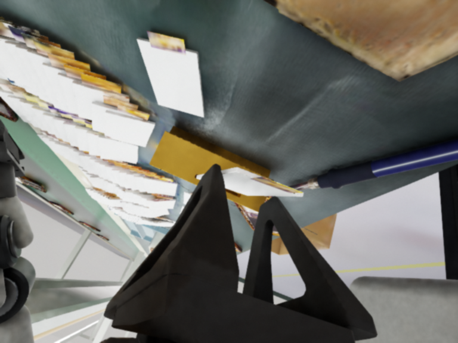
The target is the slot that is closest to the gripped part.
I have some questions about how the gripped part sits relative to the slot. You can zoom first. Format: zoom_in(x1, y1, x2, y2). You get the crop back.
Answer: zoom_in(130, 100, 300, 270)
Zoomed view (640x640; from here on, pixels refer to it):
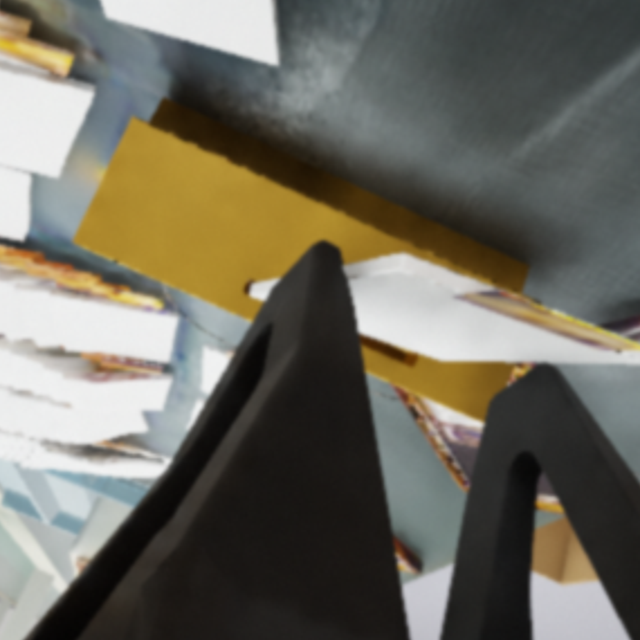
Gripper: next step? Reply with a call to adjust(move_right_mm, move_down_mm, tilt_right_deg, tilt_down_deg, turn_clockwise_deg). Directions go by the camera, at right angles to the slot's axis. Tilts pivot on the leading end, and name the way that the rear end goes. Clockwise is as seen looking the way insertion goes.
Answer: adjust(-0.2, -0.2, -19, 0, 7)
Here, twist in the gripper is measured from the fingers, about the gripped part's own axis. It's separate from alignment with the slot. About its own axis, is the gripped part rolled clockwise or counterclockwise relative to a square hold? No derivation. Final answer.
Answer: counterclockwise
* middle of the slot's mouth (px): (331, 323)
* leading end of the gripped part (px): (350, 323)
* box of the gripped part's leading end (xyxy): [247, 282, 443, 360]
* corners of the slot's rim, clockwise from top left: (248, 278), (419, 354), (413, 367), (242, 292)
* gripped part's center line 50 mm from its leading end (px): (503, 319)
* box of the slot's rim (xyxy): [242, 278, 419, 367]
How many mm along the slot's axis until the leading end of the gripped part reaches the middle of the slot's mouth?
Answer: Unclear from nearly end-on: roughly 30 to 52 mm. A look from the side would settle it.
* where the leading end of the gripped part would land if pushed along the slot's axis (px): (332, 324)
